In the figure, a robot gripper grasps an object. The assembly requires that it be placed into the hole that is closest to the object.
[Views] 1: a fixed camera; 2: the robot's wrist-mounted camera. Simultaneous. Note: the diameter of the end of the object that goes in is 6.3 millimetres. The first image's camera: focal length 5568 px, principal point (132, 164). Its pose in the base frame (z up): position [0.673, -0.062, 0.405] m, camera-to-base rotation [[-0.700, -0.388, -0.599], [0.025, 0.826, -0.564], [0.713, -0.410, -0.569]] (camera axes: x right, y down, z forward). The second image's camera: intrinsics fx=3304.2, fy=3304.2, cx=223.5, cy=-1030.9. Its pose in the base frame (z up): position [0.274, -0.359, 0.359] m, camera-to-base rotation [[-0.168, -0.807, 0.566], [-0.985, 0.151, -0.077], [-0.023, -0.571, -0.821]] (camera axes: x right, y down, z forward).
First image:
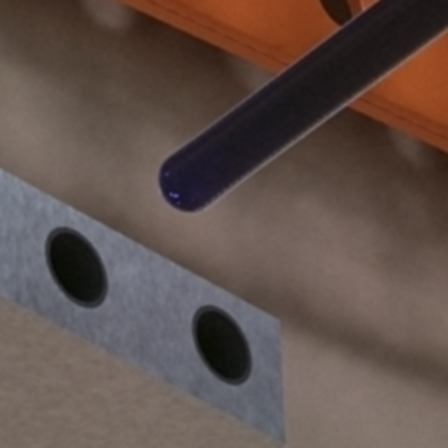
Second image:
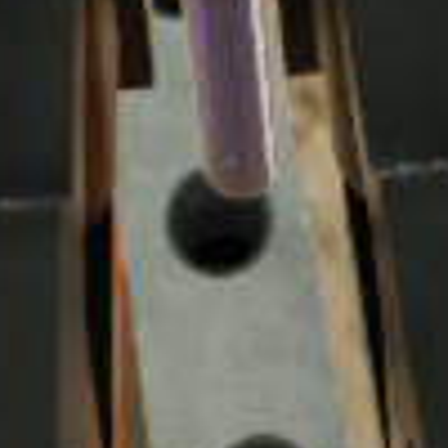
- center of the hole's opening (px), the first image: (76, 267)
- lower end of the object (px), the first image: (170, 195)
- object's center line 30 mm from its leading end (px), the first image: (365, 49)
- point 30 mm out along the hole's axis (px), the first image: (298, 142)
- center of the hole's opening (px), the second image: (219, 220)
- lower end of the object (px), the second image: (243, 170)
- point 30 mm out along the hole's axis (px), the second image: (209, 113)
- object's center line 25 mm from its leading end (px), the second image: (228, 27)
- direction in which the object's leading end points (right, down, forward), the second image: [0.05, 0.68, 0.73]
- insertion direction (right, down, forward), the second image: [0.02, 0.57, 0.82]
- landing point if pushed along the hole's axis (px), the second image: (246, 214)
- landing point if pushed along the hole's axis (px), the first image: (75, 248)
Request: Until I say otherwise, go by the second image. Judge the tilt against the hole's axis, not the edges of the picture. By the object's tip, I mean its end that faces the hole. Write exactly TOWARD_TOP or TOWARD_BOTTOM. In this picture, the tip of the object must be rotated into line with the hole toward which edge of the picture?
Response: TOWARD_TOP
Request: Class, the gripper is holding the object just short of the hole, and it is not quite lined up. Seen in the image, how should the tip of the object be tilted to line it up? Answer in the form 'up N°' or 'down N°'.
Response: up 8°
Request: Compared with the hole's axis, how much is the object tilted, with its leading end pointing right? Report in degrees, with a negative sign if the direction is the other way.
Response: 1
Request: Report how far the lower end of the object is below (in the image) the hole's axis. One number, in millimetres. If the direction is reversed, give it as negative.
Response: -0.4
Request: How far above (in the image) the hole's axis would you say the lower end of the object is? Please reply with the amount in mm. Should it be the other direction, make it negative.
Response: 0.4
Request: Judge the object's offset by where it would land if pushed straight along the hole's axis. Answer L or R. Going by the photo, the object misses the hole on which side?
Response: R
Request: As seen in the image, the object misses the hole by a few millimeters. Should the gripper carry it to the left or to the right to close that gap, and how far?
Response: To the left, 2.2 mm
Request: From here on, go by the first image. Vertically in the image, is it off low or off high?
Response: High
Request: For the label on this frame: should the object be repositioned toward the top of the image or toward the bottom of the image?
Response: Bottom
